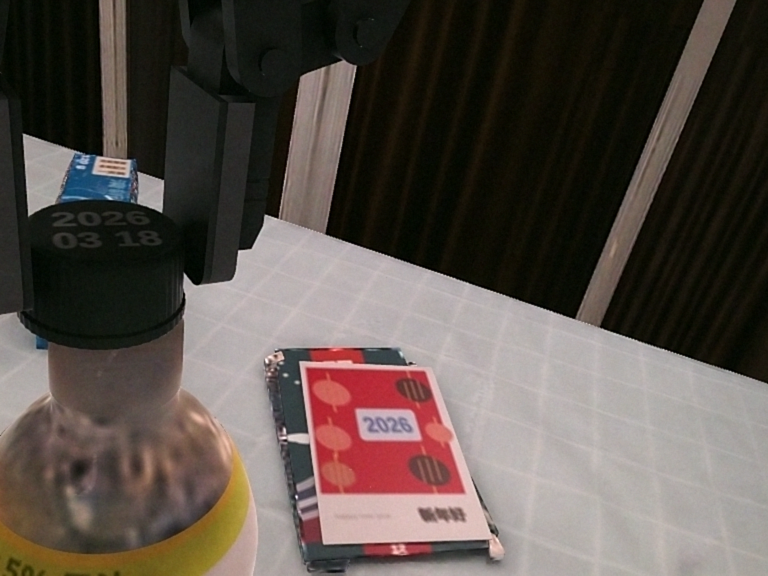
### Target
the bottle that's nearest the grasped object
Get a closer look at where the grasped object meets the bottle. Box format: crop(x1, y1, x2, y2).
crop(30, 150, 280, 400)
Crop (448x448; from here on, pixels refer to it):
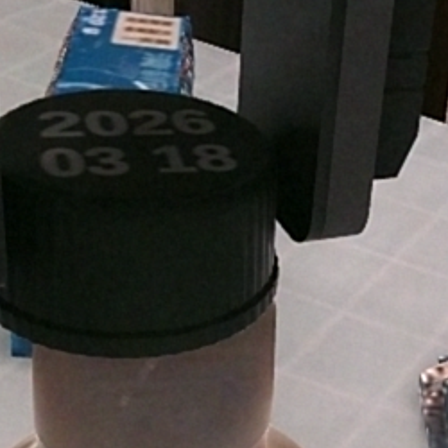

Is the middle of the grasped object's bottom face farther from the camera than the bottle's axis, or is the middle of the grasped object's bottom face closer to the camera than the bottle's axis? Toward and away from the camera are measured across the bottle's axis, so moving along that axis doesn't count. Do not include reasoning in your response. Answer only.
Farther

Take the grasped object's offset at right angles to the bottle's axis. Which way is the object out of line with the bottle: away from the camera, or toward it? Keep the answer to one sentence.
It is out of line away from the camera.

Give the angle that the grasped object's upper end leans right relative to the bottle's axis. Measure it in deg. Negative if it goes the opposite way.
0

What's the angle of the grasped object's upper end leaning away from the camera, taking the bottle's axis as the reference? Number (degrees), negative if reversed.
0
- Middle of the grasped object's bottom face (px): (132, 278)
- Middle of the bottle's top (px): (158, 307)
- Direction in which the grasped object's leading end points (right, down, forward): [-0.20, 0.86, 0.47]
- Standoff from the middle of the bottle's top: 2.4 mm
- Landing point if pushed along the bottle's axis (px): (132, 297)
